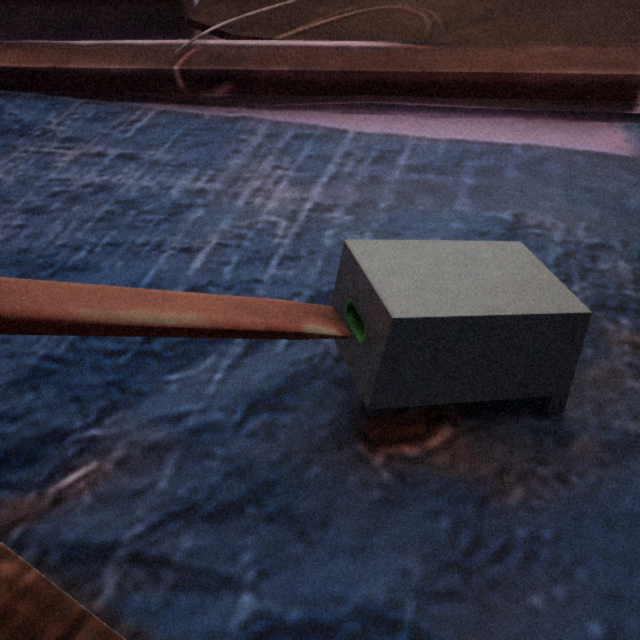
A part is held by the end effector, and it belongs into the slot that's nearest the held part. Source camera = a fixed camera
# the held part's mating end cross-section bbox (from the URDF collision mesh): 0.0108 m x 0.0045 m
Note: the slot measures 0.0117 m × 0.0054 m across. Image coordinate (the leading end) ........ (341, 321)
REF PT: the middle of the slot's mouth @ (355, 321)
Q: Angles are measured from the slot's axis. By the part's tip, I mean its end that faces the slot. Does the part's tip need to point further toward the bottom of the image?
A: No
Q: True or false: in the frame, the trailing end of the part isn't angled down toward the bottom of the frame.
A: True
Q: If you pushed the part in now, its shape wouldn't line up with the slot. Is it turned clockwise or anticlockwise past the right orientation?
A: It's turned clockwise past it.
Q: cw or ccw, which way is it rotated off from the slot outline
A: cw
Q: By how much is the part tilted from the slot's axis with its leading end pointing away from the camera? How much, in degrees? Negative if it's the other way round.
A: 15.6
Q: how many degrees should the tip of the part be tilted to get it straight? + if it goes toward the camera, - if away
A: +15.6°
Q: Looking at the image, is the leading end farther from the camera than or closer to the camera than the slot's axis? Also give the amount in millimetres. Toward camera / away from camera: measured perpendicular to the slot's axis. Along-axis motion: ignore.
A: Closer, 3.5 mm
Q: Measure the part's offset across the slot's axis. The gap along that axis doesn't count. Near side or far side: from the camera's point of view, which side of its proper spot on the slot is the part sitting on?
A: Near side
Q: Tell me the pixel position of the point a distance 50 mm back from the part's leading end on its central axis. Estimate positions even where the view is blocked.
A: (129, 311)
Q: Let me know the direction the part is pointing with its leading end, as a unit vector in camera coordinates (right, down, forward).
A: [0.82, 0.04, 0.57]
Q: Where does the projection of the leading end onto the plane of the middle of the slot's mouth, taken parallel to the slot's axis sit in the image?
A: (360, 321)
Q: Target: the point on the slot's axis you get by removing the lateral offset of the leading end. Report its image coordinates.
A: (336, 321)
